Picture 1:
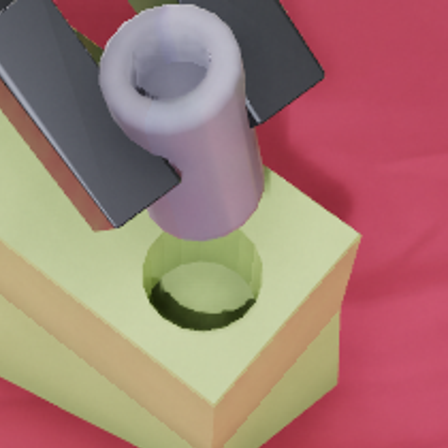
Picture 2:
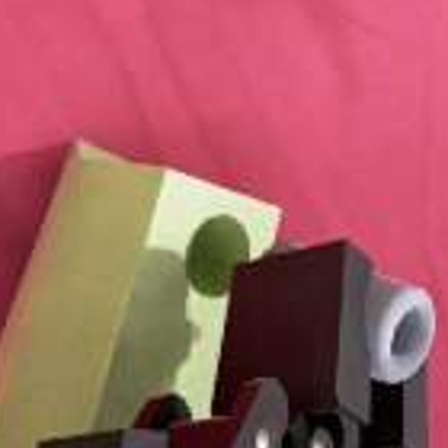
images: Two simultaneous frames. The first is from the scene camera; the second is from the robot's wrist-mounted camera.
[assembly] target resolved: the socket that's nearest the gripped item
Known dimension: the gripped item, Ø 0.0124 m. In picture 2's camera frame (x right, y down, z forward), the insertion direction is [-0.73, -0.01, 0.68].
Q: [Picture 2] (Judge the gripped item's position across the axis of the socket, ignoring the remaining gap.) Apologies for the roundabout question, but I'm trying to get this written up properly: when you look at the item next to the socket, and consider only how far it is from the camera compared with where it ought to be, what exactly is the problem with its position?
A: It's too close to the camera

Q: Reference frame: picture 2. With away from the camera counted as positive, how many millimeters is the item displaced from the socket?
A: -2.4 mm

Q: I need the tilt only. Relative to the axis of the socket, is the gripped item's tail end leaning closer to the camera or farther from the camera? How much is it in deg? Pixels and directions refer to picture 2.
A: 3 degrees farther

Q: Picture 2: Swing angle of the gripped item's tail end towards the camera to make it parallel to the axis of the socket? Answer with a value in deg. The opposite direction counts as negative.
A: 3
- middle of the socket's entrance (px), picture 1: (202,274)
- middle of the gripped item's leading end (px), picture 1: (203,188)
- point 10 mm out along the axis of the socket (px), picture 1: (203,240)
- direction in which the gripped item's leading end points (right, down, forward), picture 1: [0.24, 0.29, 0.93]
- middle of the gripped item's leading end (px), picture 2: (275,280)
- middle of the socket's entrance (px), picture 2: (218,256)
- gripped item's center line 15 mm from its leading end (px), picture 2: (351,313)
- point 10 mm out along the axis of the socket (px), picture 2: (260,264)
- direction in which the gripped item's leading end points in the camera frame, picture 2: [-0.73, -0.14, 0.67]
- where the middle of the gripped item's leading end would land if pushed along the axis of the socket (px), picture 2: (205,265)
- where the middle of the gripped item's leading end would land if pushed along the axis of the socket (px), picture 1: (202,249)

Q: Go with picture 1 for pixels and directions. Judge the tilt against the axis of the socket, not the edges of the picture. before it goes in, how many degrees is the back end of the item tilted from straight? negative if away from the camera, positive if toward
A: -2°

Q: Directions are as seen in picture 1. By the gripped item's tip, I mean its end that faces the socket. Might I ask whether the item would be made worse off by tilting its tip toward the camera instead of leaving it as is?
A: Yes
